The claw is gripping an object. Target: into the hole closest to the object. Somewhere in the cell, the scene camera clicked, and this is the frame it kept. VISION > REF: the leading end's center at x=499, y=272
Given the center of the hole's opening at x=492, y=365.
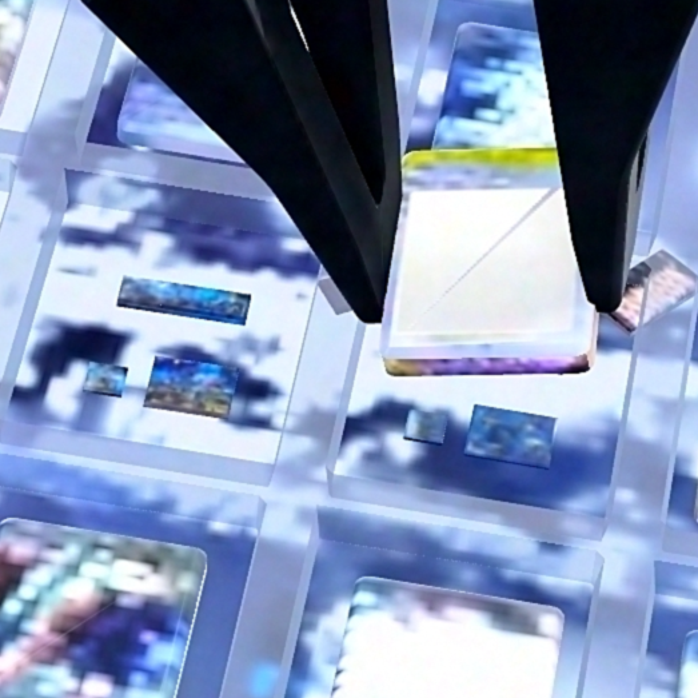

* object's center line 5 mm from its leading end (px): x=493, y=248
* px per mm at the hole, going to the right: 7.8
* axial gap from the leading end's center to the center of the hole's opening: 21.6 mm
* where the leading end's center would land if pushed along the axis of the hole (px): x=484, y=391
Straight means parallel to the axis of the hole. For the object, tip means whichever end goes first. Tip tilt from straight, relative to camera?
9° away from the camera.
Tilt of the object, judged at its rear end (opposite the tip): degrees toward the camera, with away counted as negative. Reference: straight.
9°
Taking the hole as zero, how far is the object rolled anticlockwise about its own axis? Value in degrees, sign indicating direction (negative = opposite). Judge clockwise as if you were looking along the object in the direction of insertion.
3
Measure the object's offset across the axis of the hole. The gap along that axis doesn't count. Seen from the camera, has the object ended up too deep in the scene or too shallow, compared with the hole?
Too shallow
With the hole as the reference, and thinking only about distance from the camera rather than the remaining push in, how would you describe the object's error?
Closer to the camera than the target
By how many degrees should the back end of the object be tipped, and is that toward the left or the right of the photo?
13°, toward the right.
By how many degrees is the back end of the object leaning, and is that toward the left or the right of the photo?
13°, toward the left.
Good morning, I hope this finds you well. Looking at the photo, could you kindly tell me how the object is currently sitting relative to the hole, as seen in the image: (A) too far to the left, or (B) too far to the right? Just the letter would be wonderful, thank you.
A
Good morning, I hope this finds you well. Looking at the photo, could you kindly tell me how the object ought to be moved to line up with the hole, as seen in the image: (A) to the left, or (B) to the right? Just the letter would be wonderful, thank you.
B
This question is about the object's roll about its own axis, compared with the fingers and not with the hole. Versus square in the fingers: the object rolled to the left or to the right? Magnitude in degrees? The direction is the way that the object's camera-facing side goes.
right, 3 degrees
